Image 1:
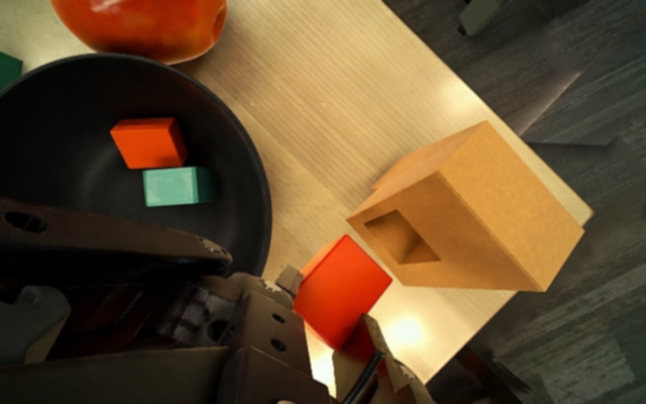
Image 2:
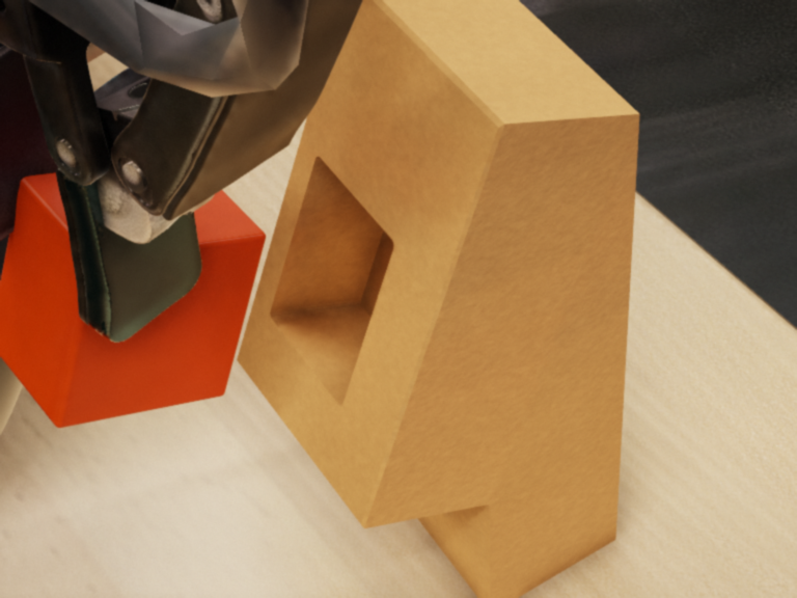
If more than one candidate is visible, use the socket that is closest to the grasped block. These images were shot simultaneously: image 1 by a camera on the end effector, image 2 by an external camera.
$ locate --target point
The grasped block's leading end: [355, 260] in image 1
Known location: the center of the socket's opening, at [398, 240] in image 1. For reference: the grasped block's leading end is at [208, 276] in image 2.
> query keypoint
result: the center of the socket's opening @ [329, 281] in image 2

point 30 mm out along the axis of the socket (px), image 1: [356, 284]
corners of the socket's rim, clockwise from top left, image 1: [362, 223], [396, 208], [442, 260], [399, 264]
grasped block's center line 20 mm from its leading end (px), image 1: [327, 293]
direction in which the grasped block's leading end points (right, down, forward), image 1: [0.66, -0.67, 0.35]
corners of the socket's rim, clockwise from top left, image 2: [316, 153], [395, 243], [341, 408], [268, 315]
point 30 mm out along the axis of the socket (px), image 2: [190, 297]
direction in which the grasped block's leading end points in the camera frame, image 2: [0.78, -0.14, 0.60]
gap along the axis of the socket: 22.0 mm
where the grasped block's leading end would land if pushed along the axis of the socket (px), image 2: [308, 265]
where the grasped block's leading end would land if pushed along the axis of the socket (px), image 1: [386, 228]
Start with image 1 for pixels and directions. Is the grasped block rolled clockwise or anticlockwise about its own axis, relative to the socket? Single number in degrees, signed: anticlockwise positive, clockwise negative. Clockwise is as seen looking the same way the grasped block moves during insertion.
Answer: 2
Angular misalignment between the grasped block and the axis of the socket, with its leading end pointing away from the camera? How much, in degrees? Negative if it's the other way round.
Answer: -1
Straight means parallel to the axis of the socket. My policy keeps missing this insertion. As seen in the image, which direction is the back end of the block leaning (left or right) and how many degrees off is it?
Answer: Right, 4 degrees
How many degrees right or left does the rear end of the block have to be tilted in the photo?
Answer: 4° left.
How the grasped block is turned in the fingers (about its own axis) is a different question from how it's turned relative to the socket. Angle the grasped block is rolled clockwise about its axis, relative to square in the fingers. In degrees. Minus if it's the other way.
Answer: 3
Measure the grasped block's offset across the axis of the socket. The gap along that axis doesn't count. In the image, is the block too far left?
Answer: Yes
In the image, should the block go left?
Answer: No
